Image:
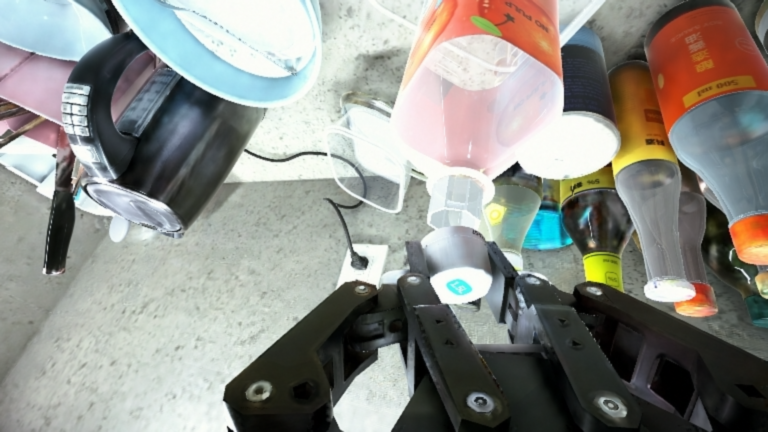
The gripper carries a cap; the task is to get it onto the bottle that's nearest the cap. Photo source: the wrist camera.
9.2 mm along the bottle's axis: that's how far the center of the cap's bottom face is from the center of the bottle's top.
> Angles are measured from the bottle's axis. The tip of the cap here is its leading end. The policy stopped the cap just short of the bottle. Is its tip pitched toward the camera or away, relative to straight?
Its tip is pitched away from the camera.

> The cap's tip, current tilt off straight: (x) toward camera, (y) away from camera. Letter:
y

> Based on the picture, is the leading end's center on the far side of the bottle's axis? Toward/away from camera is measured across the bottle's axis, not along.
Yes

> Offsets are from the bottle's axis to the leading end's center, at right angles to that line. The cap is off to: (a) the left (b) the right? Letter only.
b

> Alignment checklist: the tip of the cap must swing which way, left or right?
right

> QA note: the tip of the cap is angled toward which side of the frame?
Left

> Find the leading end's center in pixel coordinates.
(452, 247)

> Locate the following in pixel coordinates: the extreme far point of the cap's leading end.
(450, 266)

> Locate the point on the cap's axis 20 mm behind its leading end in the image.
(458, 283)

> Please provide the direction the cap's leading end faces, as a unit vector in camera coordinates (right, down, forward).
[0.00, -0.72, 0.69]

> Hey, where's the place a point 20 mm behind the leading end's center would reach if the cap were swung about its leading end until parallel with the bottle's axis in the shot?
(446, 286)

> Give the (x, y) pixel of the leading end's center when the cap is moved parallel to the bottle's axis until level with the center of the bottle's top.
(454, 230)
